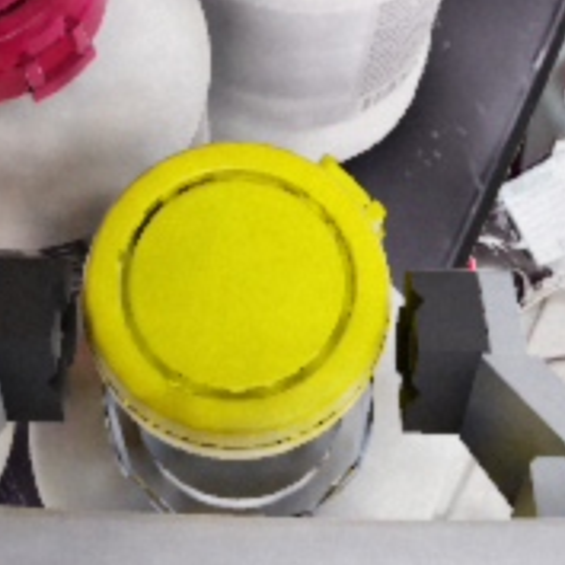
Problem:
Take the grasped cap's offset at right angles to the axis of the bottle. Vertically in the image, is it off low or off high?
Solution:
High
